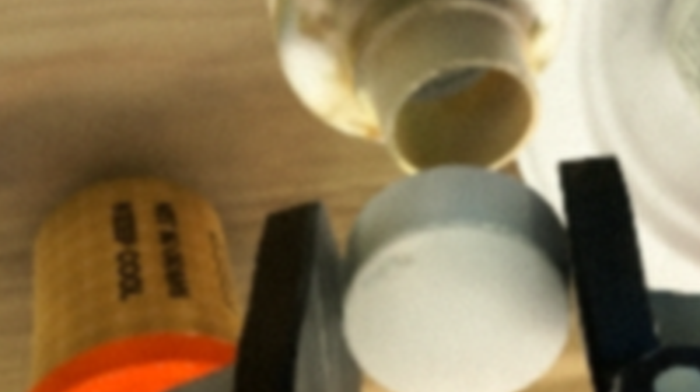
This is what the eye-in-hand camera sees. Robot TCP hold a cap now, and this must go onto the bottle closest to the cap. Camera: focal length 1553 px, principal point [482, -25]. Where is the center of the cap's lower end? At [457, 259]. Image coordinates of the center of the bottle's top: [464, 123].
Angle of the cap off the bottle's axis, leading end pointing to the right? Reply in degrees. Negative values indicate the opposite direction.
10.9
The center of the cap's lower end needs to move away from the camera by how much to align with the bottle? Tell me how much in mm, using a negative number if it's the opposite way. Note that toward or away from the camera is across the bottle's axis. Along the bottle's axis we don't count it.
0.0
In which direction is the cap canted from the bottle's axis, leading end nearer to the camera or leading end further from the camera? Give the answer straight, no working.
Further
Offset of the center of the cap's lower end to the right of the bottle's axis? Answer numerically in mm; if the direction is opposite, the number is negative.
-6.7
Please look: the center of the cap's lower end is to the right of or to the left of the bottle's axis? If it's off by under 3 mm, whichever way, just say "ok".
Left
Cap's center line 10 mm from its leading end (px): [457, 312]
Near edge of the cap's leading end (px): [427, 166]
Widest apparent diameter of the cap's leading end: 225 px
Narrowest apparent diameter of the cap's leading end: 184 px
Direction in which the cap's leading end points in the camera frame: [-0.02, -0.45, 0.90]
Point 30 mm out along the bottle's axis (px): [528, 288]
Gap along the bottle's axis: 21.9 mm
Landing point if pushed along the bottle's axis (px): [416, 140]
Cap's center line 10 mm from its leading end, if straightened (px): [478, 321]
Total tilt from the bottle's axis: 16.9°
